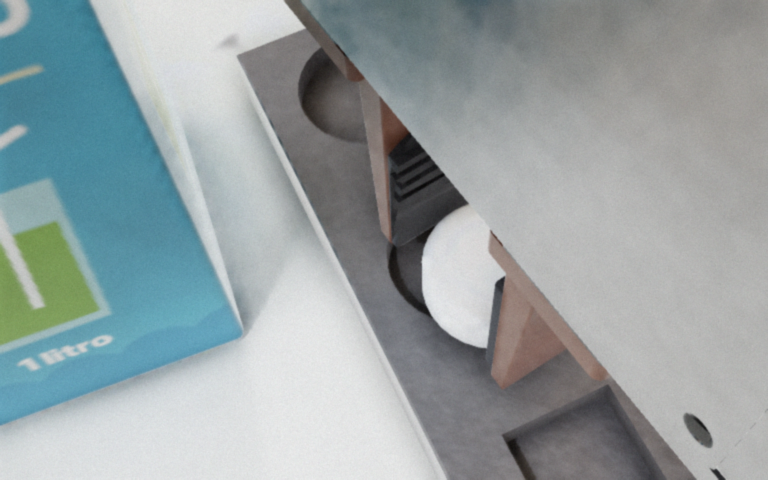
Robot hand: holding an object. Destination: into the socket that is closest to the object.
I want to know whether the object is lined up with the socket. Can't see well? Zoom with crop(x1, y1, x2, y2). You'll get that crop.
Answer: crop(330, 100, 700, 470)
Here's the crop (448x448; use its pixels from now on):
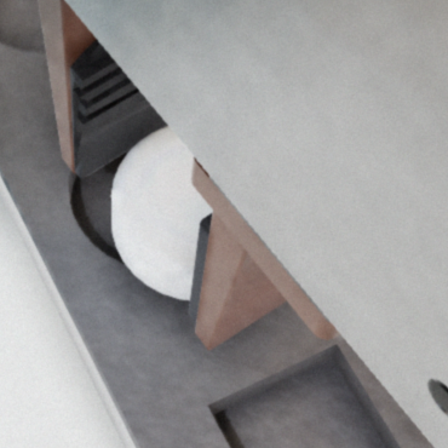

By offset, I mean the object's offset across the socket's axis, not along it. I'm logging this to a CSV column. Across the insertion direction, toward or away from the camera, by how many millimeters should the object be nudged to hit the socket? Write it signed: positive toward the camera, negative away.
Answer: -11

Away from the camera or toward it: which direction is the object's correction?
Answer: Away from the camera.

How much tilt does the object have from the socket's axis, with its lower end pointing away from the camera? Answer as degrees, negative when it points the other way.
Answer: 0

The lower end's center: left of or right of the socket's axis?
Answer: right

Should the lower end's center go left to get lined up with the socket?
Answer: yes
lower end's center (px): (197, 223)
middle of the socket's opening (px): (163, 184)
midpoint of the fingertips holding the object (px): (192, 210)
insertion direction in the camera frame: [0.06, 0.48, 0.87]
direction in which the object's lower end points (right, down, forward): [0.06, 0.48, 0.88]
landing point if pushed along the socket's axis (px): (196, 235)
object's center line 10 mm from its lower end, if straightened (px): (199, 198)
